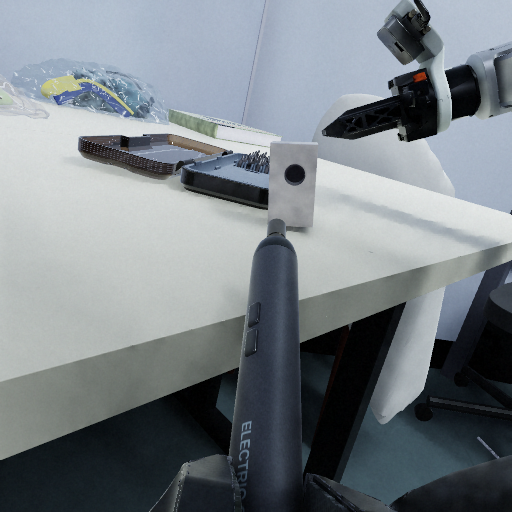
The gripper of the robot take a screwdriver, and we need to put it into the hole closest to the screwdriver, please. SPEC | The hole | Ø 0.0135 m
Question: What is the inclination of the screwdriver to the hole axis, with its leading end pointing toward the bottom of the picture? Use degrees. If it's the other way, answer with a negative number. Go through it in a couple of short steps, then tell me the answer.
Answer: Leading end at x=276, y=225
50 mm back along its center line: x=272, y=314
If it were straight, that would be at x=266, y=267
The difference has a component of 50.2 px toward the bottom of the picture
At about 3.11 px/mm, that's 50.2 / 3.11 = 16.1 mm
Its rear end leans asin(16.1 / 50) = 19° that way, so its leading end points toward the top of the picture
Final answer: -19
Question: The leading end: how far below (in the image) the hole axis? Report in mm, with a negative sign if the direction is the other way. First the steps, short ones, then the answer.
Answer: Leading end at x=276, y=225, hole at x=294, y=175
Gap along the axis ≈ 105.7 mm
Pushed straight in, it lands at x=286, y=186
Its miss has a component of 11.7 px toward the bottom of the picture
Scale that way ≈ 1.58 px/mm
Offset = 11.7 / 1.58 = 7.4 mm
Final answer: +7.4
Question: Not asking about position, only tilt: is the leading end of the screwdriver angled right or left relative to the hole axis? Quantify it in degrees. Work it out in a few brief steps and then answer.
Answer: Leading end at x=276, y=225
50 mm back along its center line: x=272, y=314
If it were straight, that would be at x=266, y=267
The difference has a component of 5.6 px right
At about 3.36 px/mm, that's 5.6 / 3.36 = 1.7 mm
Its rear end leans asin(1.7 / 50) = 2° that way, so its leading end points left
Final answer: 2° left
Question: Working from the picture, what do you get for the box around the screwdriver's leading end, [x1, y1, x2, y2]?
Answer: [267, 217, 286, 233]
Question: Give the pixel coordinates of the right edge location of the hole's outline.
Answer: x=305, y=175
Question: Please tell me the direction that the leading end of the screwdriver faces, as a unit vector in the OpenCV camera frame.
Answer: [0.07, -0.60, 0.80]
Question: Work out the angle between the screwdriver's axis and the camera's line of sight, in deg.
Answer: 33
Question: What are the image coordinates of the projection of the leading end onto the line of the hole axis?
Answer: x=289, y=208
